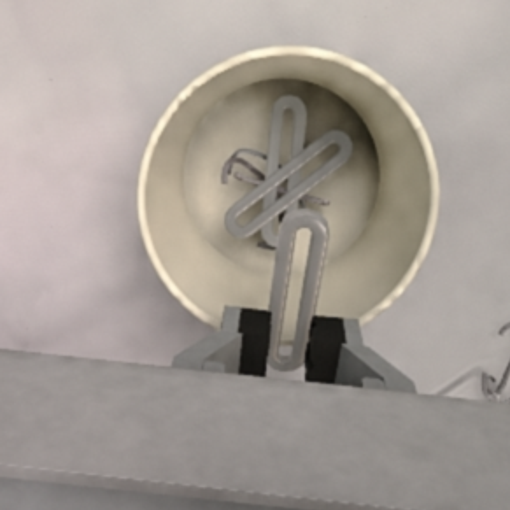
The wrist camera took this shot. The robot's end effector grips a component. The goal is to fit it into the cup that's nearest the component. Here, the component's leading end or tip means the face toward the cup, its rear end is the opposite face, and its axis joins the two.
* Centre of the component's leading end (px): (293, 293)
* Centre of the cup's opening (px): (286, 205)
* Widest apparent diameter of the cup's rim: 288 px
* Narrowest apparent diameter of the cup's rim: 282 px
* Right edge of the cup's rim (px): (431, 206)
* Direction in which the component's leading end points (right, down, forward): [0.08, -0.59, 0.81]

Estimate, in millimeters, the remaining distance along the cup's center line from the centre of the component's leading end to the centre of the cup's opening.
Can't tell exactly when looking along the axis: about 3 to 25 mm. A look from the side would help.
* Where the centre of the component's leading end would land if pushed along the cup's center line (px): (291, 278)

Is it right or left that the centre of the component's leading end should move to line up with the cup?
Left

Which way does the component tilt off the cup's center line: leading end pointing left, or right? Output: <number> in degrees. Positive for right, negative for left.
2.3

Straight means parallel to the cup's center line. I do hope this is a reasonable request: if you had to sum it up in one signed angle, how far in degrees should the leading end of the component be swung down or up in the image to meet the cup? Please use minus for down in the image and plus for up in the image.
-20.2°

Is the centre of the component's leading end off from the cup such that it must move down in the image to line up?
No

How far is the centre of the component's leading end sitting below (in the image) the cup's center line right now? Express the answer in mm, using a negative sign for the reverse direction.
24
